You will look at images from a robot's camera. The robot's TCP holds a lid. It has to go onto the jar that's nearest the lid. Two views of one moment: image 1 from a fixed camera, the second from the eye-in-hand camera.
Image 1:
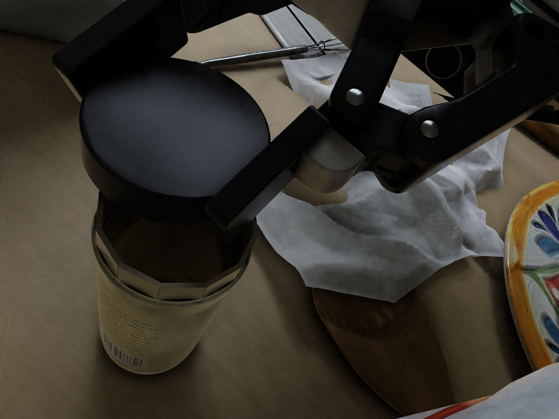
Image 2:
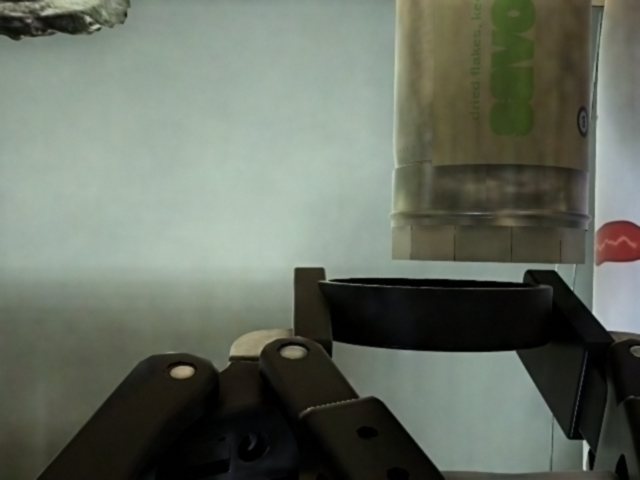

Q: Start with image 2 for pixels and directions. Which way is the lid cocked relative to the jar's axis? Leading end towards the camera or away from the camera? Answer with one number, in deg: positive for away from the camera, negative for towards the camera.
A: 0
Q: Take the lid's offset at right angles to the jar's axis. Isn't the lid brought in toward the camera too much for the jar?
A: Yes
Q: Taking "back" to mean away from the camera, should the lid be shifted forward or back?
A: back
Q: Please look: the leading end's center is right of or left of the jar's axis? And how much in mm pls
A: left, 12 mm
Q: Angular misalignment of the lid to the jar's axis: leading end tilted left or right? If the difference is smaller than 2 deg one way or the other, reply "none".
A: none
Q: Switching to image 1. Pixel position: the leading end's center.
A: [176, 148]
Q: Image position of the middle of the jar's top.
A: [181, 213]
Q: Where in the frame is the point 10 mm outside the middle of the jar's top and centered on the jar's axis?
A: [187, 194]
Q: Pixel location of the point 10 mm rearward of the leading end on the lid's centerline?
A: [181, 125]
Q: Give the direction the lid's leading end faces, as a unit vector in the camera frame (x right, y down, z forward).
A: [-0.32, 0.51, 0.80]
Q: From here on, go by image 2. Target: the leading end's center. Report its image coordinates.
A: [431, 282]
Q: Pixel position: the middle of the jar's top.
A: [486, 261]
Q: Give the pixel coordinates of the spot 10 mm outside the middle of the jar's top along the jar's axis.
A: [485, 304]
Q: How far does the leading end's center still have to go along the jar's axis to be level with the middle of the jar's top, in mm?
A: 5 mm
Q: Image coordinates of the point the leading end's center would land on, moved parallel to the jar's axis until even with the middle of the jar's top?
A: [432, 260]
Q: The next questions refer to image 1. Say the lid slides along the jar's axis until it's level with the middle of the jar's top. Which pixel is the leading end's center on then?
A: [174, 158]
